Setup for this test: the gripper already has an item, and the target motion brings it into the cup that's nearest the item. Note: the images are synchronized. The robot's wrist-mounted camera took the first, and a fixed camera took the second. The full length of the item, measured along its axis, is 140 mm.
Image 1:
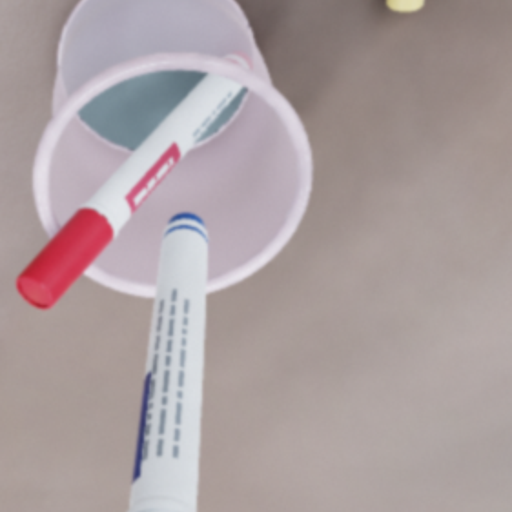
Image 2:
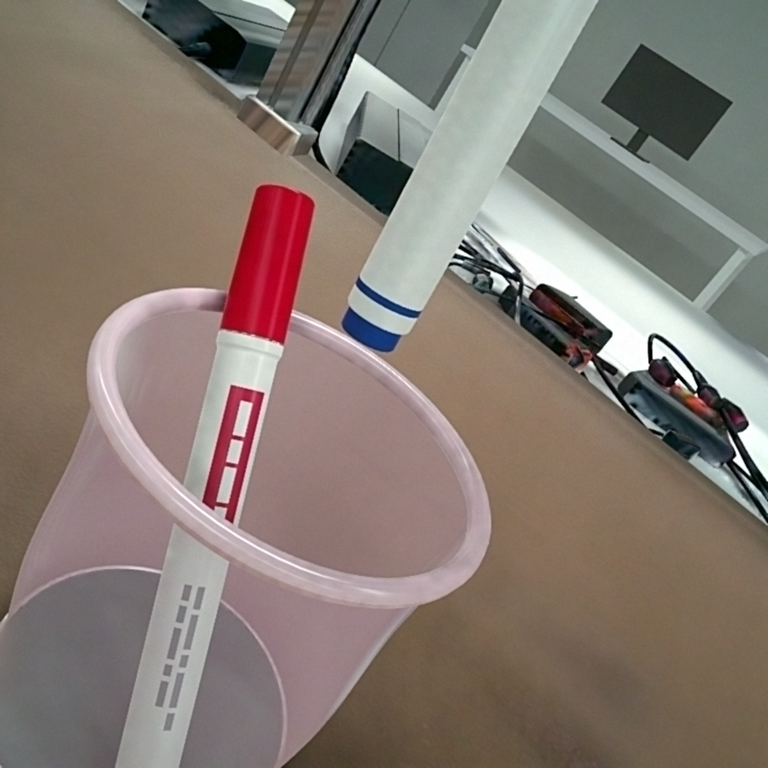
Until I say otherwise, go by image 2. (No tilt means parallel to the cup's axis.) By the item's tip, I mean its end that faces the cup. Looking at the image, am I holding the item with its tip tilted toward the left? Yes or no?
No
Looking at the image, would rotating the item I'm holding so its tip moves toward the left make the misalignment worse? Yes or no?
No
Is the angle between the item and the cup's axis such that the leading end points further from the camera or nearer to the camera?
Nearer
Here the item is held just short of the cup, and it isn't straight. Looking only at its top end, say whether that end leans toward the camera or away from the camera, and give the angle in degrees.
Away from the camera, 7.6°
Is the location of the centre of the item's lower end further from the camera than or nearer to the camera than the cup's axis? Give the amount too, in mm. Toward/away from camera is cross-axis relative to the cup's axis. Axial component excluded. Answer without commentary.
Nearer, 1.3 mm
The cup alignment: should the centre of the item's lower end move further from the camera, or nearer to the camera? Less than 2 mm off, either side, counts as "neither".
neither
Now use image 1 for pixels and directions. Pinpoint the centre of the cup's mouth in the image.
(175, 190)
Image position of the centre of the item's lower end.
(186, 227)
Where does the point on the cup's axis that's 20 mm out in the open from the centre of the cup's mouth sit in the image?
(181, 225)
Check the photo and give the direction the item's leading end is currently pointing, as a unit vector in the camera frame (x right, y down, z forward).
[0.05, -0.63, 0.77]
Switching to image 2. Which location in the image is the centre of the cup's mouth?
(313, 416)
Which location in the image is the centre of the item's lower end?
(366, 337)
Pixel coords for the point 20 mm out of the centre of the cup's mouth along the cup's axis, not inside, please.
(360, 340)
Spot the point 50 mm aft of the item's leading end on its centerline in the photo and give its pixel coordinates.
(501, 90)
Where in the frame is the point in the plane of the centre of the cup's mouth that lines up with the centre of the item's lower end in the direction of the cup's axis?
(313, 420)
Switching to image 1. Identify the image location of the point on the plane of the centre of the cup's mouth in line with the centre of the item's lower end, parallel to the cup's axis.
(179, 190)
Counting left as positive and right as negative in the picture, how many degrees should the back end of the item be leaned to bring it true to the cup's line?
-8.4°
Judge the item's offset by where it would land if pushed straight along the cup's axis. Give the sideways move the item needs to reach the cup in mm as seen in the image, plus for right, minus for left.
-1.4 mm
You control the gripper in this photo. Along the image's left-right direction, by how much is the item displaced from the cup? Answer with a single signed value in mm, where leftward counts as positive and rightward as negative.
-1.4 mm
